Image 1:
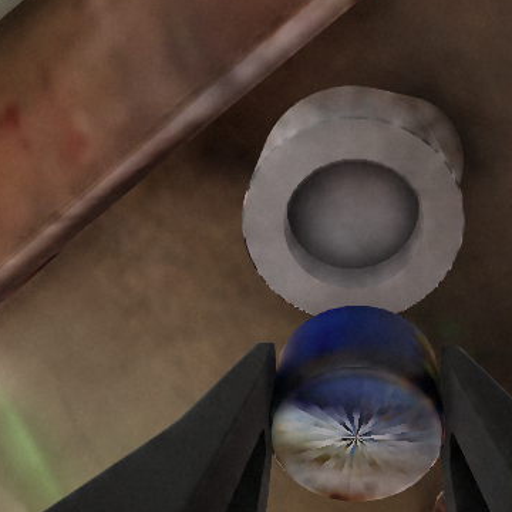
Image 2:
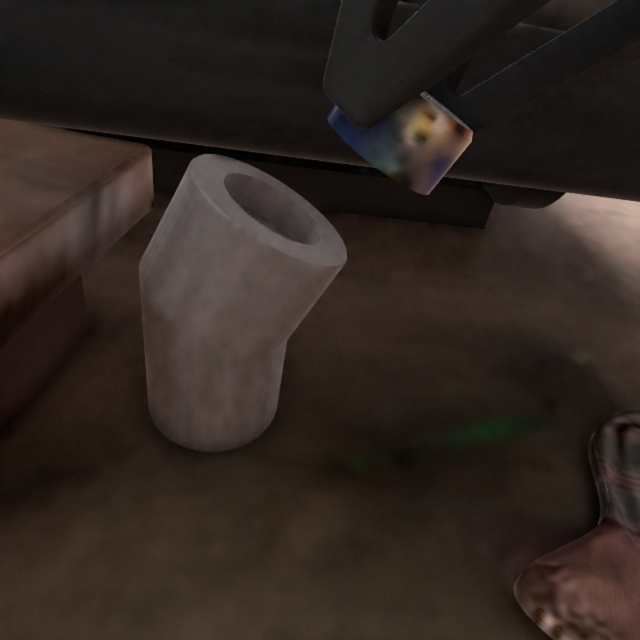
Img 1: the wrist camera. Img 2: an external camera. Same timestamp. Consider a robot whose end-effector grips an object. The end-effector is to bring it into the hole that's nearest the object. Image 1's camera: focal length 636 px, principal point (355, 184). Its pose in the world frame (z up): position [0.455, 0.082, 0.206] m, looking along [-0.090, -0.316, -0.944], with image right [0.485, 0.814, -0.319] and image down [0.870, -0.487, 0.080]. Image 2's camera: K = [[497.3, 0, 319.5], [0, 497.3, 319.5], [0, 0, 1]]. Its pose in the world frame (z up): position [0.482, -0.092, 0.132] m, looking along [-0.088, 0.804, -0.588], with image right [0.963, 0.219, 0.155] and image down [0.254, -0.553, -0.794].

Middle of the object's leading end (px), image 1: (357, 374)
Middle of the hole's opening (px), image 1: (353, 225)
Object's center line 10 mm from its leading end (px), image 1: (357, 411)
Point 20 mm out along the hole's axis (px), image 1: (356, 267)
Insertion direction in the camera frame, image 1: [-0.02, -0.34, 0.94]
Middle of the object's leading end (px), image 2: (379, 154)
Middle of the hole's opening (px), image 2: (274, 208)
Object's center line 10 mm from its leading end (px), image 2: (406, 117)
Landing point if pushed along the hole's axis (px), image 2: (312, 249)
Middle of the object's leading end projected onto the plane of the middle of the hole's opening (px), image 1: (354, 296)

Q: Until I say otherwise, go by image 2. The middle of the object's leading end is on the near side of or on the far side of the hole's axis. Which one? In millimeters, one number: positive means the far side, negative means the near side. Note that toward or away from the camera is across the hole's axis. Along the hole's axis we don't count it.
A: -10.0

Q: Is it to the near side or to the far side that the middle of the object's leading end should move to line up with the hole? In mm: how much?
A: 10.0 mm to the far side

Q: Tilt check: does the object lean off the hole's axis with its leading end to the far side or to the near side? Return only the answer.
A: Far side

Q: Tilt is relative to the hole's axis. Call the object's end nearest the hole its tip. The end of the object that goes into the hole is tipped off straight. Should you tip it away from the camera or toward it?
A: toward

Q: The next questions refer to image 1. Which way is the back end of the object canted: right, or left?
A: It's canted left.

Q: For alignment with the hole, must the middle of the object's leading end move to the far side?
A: No
